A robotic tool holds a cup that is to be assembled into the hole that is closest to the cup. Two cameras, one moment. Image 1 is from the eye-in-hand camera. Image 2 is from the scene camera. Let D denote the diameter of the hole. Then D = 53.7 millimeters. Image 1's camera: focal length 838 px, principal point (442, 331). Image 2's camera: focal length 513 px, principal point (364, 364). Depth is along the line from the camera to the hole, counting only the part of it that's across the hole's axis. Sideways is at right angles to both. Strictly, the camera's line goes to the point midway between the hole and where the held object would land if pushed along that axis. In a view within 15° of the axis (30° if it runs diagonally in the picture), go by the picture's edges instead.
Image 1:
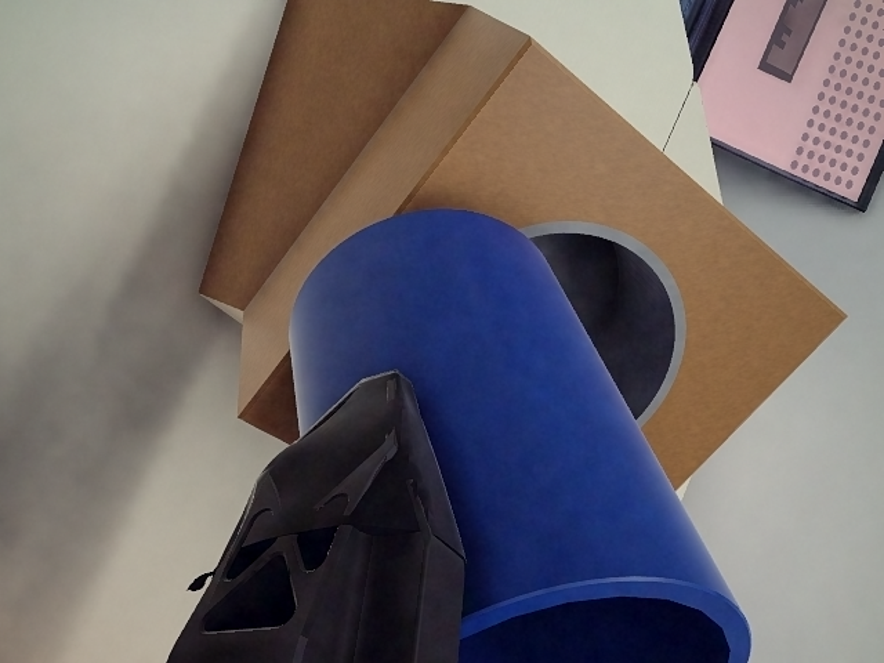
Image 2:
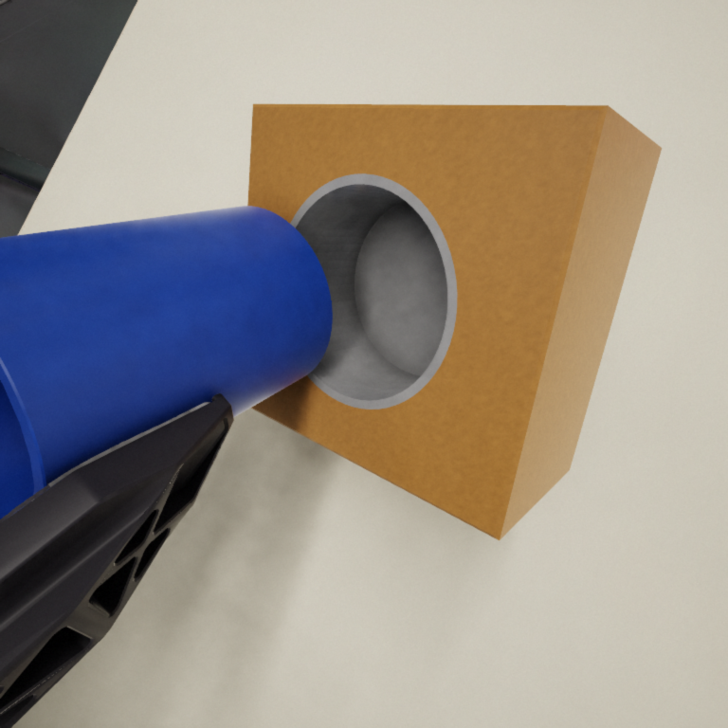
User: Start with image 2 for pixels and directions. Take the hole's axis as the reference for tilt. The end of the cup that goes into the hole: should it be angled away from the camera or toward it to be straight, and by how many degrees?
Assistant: Toward the camera, 6.0°
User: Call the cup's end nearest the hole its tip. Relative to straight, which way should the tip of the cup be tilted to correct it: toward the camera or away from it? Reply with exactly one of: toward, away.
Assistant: toward
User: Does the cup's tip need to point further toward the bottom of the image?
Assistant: Yes
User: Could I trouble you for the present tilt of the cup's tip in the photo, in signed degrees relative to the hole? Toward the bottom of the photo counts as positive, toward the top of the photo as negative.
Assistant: -9.7°
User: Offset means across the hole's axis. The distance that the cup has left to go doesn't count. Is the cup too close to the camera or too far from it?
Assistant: Too far
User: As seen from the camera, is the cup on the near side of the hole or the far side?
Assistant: far
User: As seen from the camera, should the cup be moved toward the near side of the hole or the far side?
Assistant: near
